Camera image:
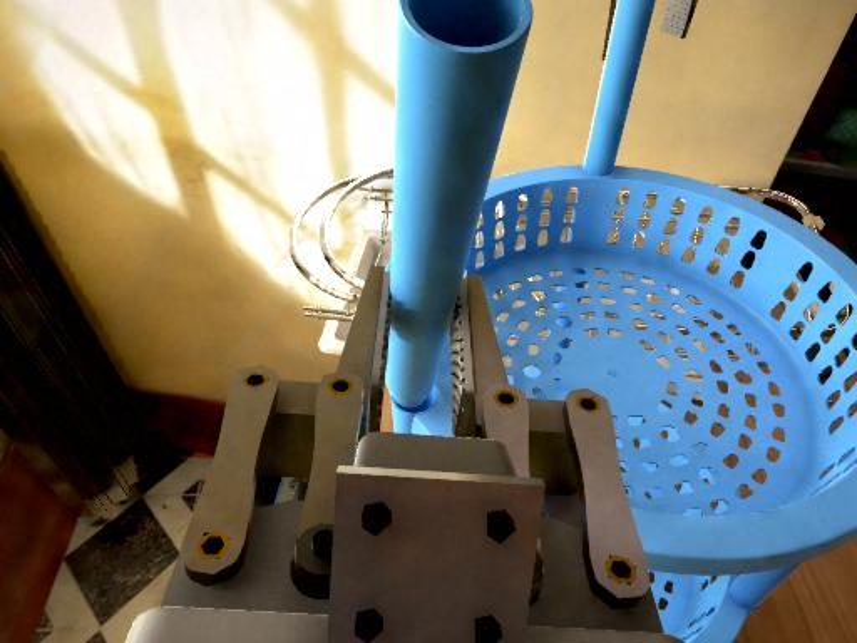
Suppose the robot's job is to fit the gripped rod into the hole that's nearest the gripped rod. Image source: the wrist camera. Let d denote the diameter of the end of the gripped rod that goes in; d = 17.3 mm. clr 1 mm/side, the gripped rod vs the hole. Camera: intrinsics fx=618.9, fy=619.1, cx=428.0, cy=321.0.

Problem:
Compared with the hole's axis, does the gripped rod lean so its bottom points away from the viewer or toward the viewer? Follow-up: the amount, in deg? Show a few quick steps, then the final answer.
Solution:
If it were straight, the gripped rod would be seen about 38° from end-on
It's seen about 17° from end-on
Its tail end leans 38 - 17 = 21° toward the viewer, so its bottom points away from the viewer
So: Away, 21°
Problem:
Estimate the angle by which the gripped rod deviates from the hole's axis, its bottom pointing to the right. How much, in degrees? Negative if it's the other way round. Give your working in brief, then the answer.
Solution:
Bottom at (409, 390)
50 mm back along its center line: (414, 355)
If it were straight, that would be at (407, 317)
The difference has a component of 6.4 px to the right
At about 2.41 px/mm, that's 6.4 / 2.41 = 2.7 mm
Its tail end leans asin(2.7 / 50) = 3° that way, so its bottom points to the left
So: -3
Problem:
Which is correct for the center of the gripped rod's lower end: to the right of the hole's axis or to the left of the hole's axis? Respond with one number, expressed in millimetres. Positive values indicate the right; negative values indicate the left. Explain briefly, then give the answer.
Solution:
Bottom at (409, 390), hole at (414, 396)
Gap along the axis ≈ 4.9 mm
Pushed straight in, it lands at (409, 396)
Its miss has a component of 4.6 px to the left
Scale that way ≈ 2.05 px/mm
Offset = 4.6 / 2.05 = 2.2 mm
So: -2.2
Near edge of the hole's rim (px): (415, 412)
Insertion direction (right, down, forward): [0.00, 0.70, 0.72]
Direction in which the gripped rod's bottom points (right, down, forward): [-0.07, 0.39, 0.92]
